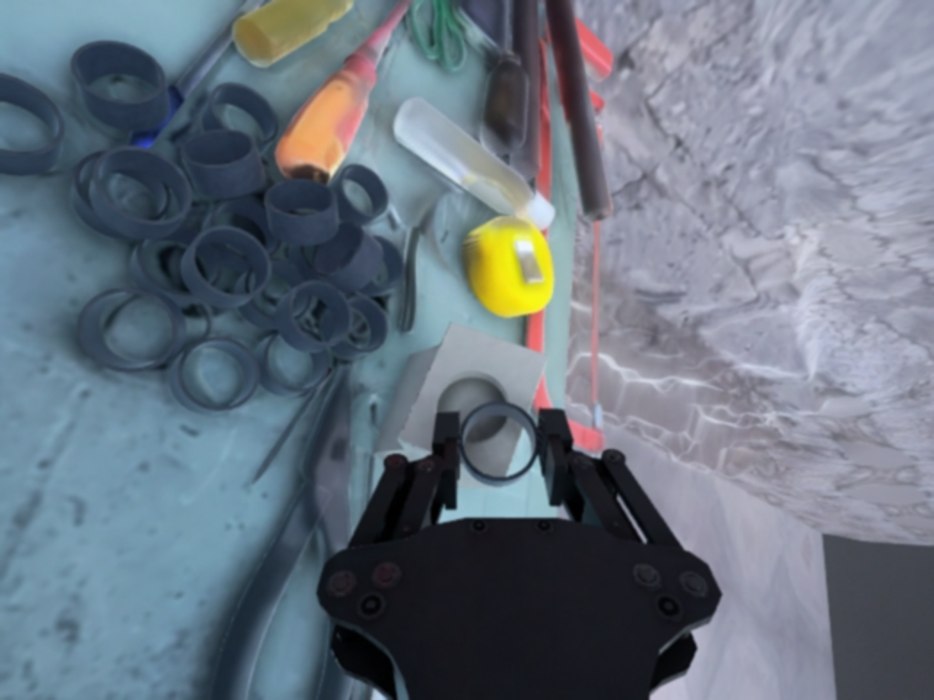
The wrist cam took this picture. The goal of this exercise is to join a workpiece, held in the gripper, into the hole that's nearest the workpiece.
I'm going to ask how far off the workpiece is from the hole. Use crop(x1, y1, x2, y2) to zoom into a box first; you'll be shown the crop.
crop(350, 360, 620, 630)
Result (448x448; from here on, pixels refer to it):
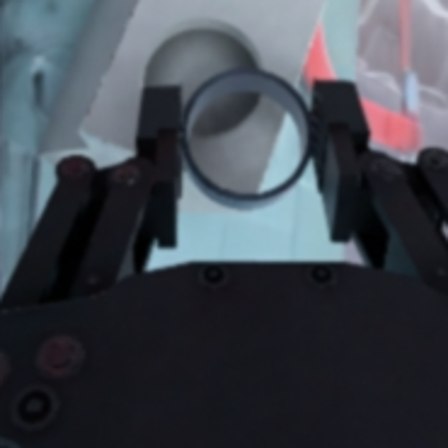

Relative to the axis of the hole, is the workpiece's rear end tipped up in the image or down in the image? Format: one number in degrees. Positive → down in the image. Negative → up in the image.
0

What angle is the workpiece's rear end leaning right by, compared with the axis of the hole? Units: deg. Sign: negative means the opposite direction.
0

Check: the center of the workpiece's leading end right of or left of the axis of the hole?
right

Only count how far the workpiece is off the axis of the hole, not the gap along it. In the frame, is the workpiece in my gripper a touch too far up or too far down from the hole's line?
down

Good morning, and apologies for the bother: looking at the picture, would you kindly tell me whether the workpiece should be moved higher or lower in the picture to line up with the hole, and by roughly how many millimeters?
Higher, by 21 mm

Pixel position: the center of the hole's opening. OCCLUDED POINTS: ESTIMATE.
(202, 75)

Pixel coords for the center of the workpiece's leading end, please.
(244, 145)

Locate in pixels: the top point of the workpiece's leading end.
(242, 84)

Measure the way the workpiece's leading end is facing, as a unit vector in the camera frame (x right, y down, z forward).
[0.02, 0.39, 0.92]

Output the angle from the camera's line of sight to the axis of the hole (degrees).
16 degrees

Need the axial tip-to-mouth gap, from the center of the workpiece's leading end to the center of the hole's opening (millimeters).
12 mm

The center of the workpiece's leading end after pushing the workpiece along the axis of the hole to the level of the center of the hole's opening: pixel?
(242, 154)

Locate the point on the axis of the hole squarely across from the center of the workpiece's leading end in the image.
(202, 61)
